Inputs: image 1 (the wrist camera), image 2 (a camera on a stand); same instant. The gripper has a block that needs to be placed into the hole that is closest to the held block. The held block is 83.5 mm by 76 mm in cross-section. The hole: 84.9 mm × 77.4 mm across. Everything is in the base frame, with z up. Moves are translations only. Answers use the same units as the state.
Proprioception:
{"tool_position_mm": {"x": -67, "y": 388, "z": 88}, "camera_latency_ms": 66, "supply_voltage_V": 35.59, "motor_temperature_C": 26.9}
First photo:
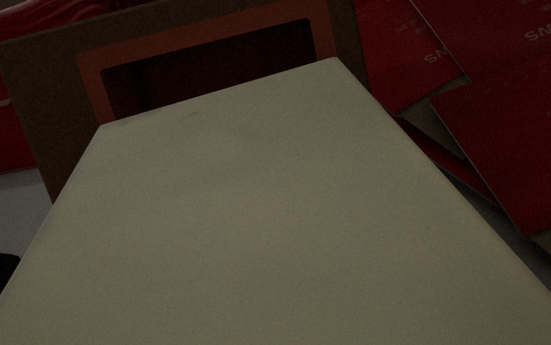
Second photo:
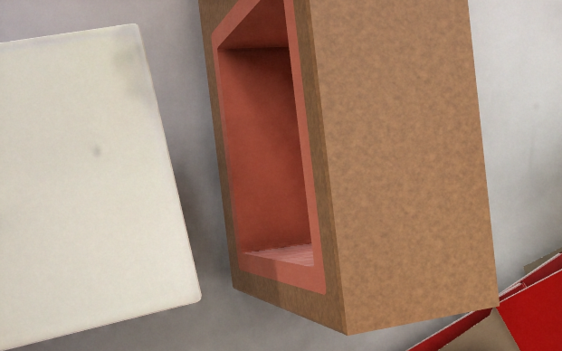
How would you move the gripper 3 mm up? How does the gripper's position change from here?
{"x": 0, "y": 0, "z": 3}
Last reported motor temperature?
26.9 C
